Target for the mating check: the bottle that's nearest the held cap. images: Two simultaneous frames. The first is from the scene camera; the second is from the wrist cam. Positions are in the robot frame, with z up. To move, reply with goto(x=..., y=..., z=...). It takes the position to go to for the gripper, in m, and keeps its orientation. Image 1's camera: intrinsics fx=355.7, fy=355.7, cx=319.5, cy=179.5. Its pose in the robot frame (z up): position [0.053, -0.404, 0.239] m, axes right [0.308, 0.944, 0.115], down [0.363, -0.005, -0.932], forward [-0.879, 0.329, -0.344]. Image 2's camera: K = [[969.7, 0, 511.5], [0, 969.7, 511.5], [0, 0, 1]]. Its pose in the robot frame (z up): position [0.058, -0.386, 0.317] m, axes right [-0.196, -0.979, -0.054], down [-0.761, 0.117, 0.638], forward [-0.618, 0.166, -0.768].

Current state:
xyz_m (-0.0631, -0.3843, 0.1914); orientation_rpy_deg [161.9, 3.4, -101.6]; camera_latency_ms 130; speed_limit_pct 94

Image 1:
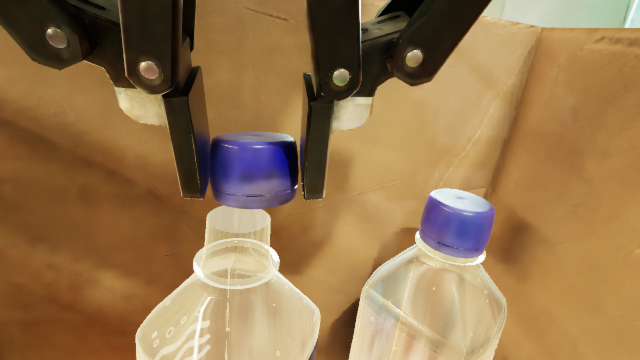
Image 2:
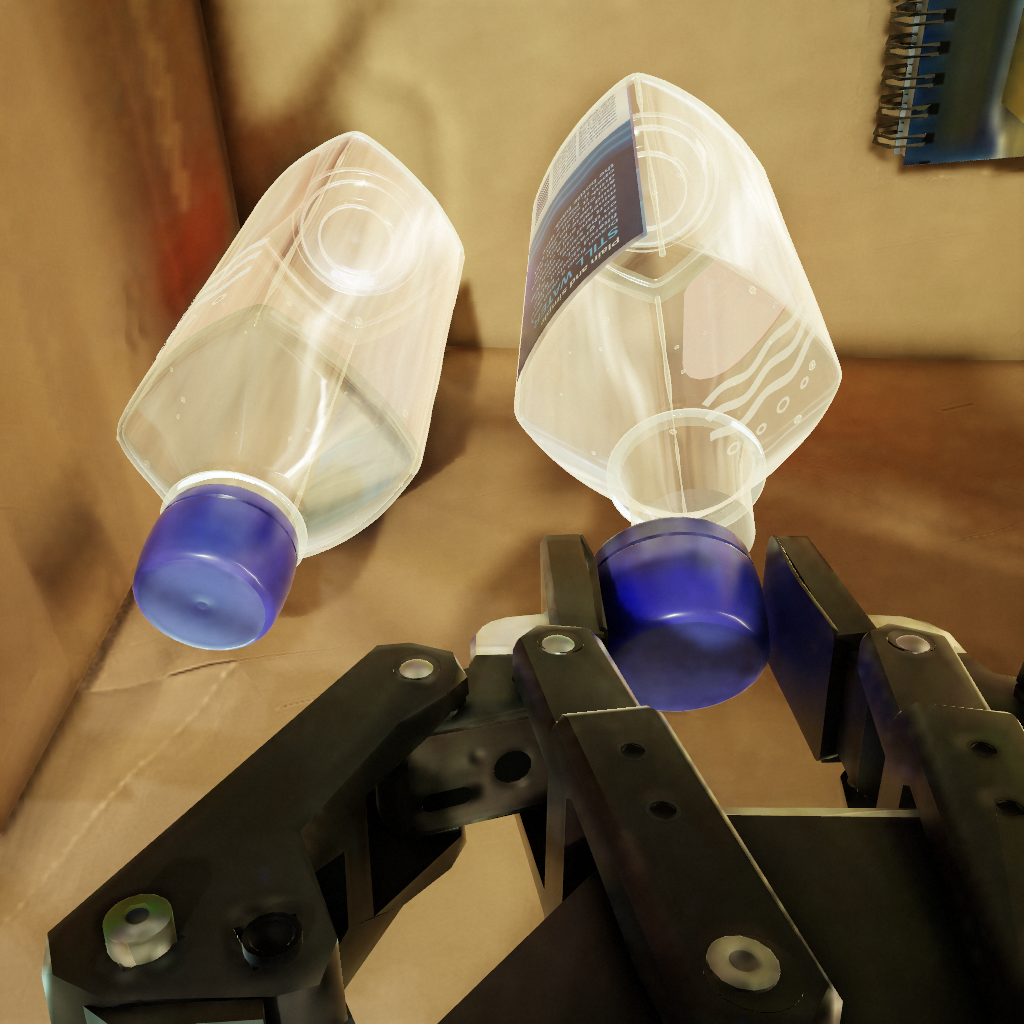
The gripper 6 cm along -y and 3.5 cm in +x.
goto(x=-0.0281, y=-0.4443, z=0.1914)

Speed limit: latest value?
94%

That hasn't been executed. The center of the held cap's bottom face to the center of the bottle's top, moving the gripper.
goto(x=-0.0627, y=-0.3899, z=0.1833)
